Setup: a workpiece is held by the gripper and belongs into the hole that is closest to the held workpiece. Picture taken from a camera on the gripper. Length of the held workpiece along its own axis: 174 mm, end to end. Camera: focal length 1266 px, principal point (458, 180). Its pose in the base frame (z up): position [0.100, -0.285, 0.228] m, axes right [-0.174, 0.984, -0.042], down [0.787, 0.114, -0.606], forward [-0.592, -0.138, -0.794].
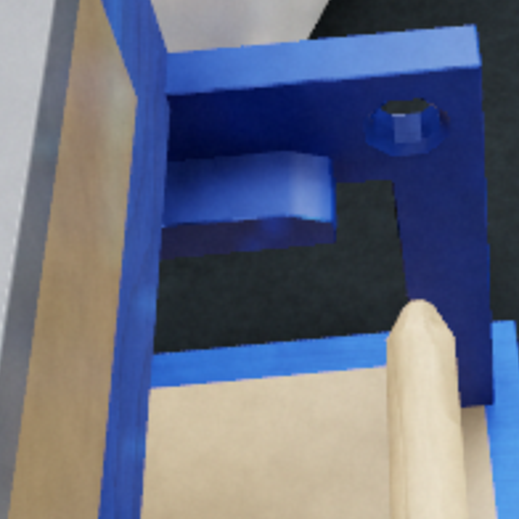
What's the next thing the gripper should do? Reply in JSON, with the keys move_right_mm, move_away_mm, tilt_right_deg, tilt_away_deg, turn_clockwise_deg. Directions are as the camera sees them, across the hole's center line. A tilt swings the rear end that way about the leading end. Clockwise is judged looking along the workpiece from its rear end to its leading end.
{"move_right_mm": 0.3, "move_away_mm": 6.2, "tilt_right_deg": 1, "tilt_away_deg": 8, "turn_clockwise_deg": 0}
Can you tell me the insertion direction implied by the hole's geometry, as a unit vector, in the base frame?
[-0.97, -0.26, 0.01]
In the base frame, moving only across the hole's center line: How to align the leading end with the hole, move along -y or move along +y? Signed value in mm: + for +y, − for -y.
+0.1
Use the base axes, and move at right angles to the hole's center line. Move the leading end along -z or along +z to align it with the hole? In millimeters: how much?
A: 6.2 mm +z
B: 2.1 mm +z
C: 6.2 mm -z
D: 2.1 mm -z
C
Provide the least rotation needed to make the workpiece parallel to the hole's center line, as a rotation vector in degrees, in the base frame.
[-2, 7, 1]
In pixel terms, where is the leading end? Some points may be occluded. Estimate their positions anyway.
(418, 307)
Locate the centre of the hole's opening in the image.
(406, 127)
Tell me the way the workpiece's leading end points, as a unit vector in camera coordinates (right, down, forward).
[-0.06, -0.71, 0.70]
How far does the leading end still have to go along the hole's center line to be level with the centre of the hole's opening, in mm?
33.2 mm
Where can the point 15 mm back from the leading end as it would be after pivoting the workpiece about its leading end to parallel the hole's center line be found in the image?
(427, 421)
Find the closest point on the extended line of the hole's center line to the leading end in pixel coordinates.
(422, 333)
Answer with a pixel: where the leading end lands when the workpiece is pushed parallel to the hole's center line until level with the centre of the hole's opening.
(402, 98)
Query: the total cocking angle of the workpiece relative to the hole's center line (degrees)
7.6
